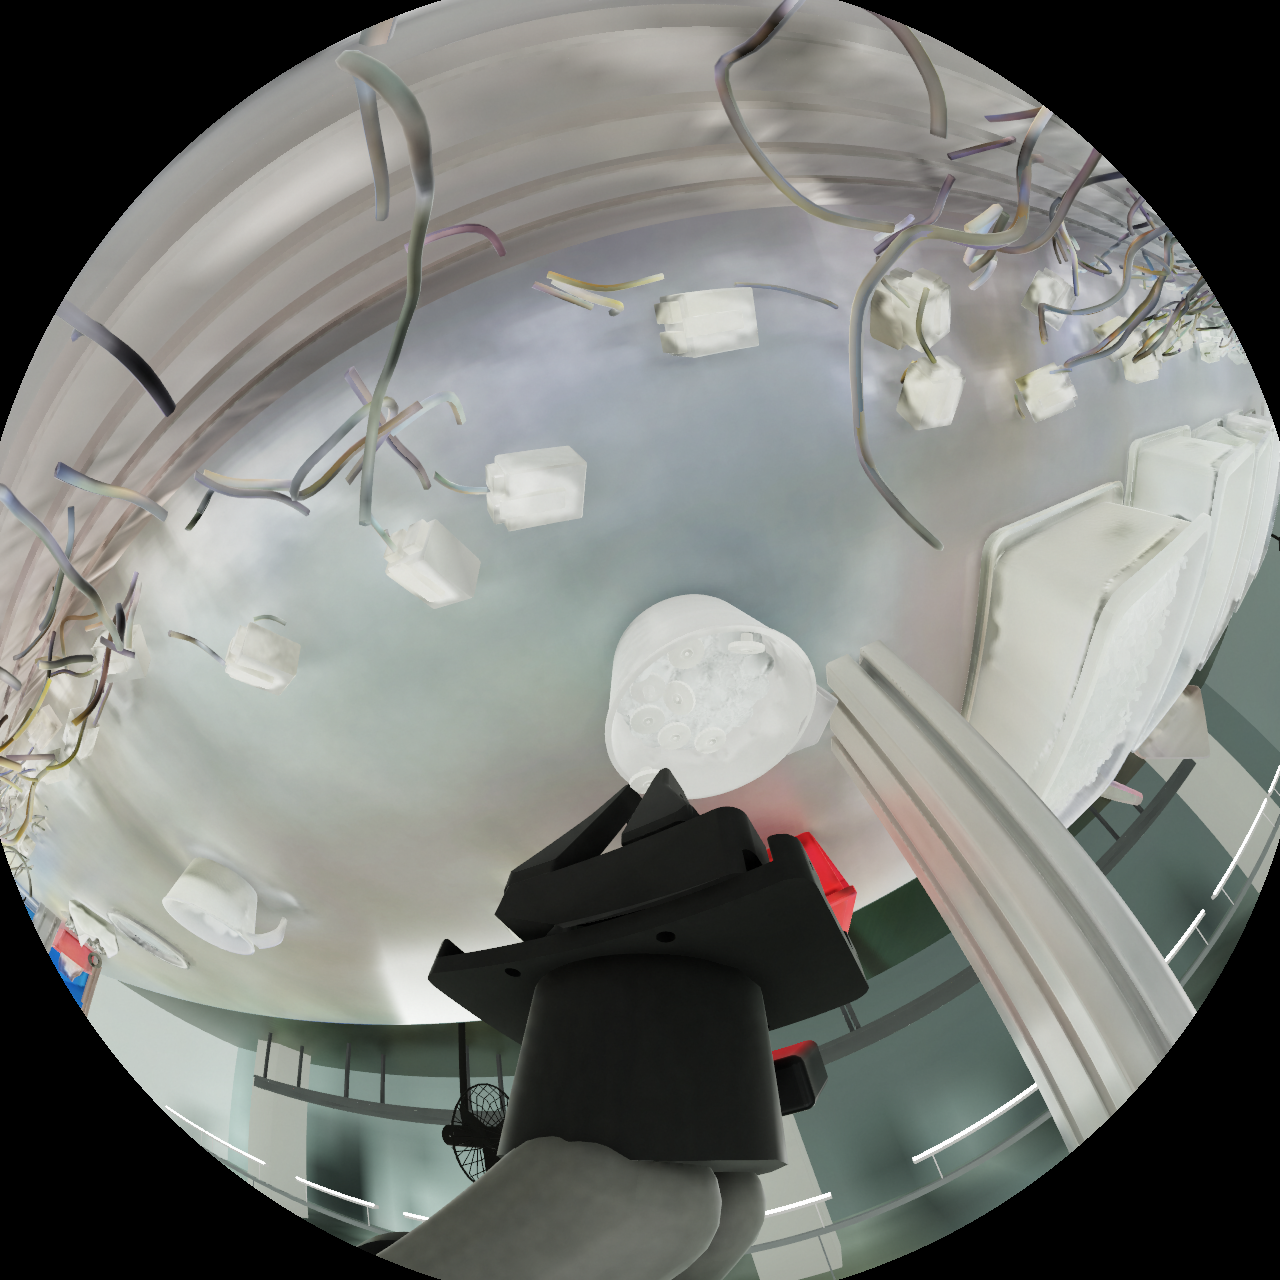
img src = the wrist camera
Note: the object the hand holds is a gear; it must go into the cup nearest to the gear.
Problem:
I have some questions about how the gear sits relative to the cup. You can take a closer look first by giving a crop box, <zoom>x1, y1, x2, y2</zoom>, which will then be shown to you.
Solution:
<zoom>400, 460, 1000, 1060</zoom>
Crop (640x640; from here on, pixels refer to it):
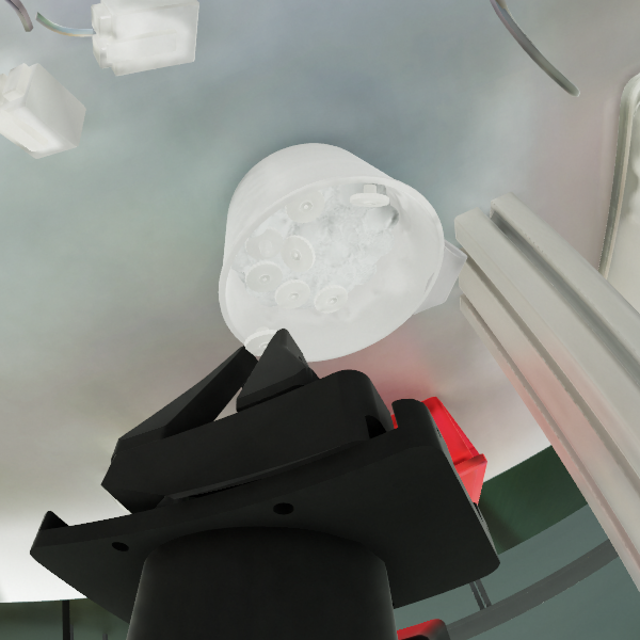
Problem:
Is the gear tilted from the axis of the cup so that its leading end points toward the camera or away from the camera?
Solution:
Toward
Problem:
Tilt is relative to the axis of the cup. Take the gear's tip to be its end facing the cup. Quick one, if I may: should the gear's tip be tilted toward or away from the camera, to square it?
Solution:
Away
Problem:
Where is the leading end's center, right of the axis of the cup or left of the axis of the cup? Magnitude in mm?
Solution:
Left, 34 mm
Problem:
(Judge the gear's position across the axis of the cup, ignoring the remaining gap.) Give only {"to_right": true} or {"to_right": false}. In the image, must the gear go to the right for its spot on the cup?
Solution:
{"to_right": true}
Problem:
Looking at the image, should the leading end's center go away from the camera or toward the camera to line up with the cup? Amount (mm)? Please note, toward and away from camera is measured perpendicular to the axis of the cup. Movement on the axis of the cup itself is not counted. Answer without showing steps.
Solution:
Toward, 6 mm
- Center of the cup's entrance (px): [338, 283]
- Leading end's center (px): [262, 330]
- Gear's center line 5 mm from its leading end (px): [264, 341]
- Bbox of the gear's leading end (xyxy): [255, 326, 268, 334]
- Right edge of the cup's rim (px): [439, 241]
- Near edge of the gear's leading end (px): [260, 327]
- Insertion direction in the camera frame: [-0.19, -0.49, 0.85]
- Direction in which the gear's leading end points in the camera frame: [-0.18, -0.64, 0.75]
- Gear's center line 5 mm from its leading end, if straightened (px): [264, 339]
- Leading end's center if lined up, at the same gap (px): [341, 288]
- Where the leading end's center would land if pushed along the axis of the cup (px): [260, 324]
